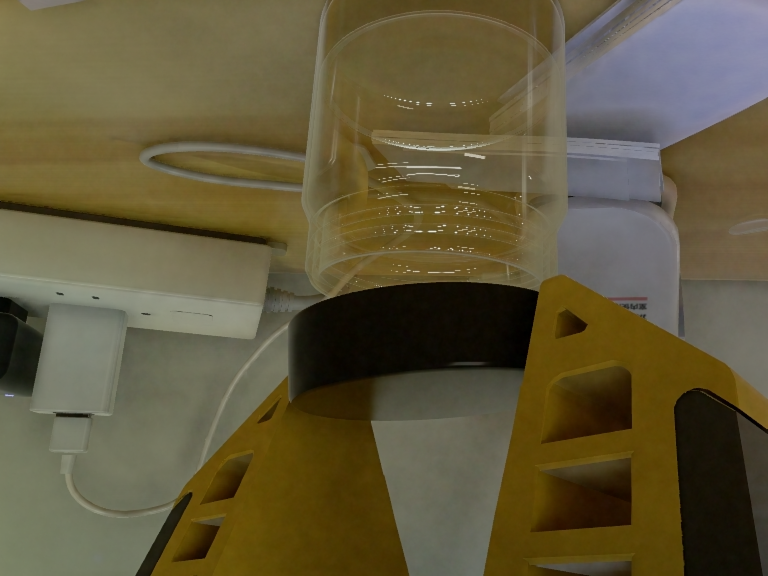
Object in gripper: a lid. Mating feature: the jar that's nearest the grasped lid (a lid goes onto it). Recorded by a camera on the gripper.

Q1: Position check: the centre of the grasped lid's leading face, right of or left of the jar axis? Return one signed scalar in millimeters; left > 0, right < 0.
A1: 0
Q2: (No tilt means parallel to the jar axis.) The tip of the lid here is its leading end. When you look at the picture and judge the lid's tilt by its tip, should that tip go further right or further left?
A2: The tip should go further right.
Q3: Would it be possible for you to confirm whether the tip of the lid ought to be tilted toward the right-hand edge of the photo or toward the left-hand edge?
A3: It ought to be tilted toward the right-hand edge.
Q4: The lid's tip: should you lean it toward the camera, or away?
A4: toward
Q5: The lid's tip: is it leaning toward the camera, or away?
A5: away
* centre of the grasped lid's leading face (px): (426, 323)
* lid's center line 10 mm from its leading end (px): (431, 378)
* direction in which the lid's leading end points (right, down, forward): [-0.06, -0.94, 0.34]
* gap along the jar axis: 7 mm
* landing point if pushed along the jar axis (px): (428, 288)
